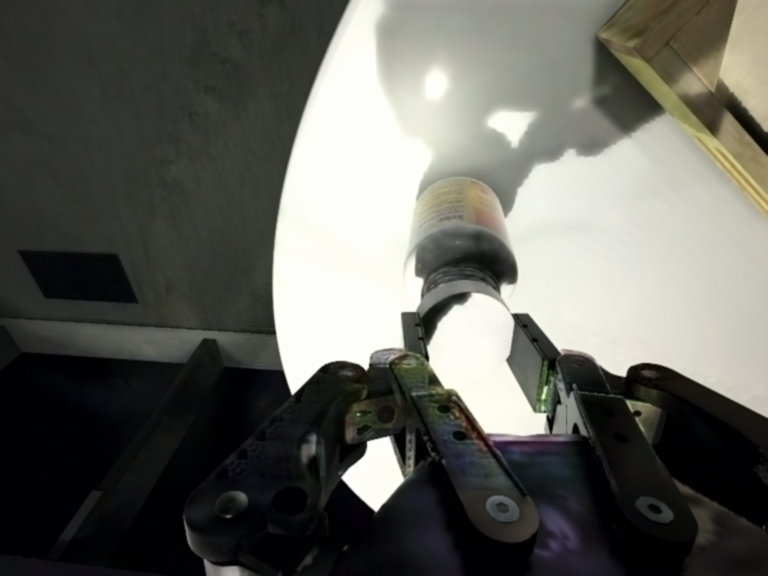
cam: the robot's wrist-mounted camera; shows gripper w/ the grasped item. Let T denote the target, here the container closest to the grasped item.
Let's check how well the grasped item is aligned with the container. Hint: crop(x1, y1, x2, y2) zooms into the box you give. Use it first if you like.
crop(320, 200, 520, 400)
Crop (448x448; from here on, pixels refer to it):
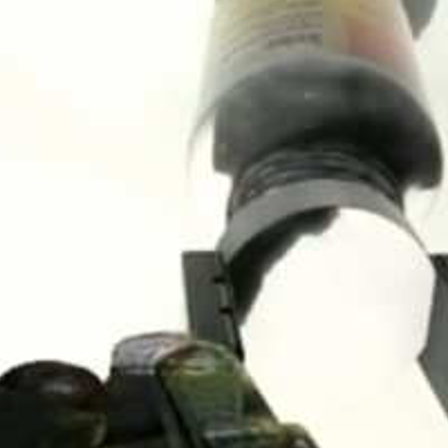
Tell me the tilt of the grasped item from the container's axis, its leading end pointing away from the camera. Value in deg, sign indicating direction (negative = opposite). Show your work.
If it were straight, the grasped item would be seen about 41° from end-on
It's seen about 30° from end-on
Its tail end leans 41 - 30 = 11° toward the camera, so its leading end points away from the camera
Final answer: +11
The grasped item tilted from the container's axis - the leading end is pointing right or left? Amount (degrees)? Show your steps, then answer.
Leading end at (315, 279)
10 mm back along its center line: (325, 306)
If it were straight, that would be at (316, 316)
The difference has a component of 8.8 px right
At about 5.79 px/mm, that's 8.8 / 5.79 = 1.5 mm
Its tail end leans asin(1.5 / 10) = 9° that way, so its leading end points left
Final answer: Left, 9°
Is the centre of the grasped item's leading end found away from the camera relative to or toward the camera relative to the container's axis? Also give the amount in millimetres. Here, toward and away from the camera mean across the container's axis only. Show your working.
Leading end at (315, 279), container at (315, 251)
Gap along the axis ≈ 14.2 mm
Pushed straight on, it lands at (313, 232)
Its miss has a component of 19.0 px toward the camera
Scale that way ≈ 3.95 px/mm
Offset = 19.0 / 3.95 = 4.8 mm
Final answer: Toward, 4.8 mm
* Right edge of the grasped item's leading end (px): (423, 268)
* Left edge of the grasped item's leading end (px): (207, 290)
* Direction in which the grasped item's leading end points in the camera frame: [-0.01, -0.39, 0.92]
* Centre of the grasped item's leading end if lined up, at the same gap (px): (317, 299)
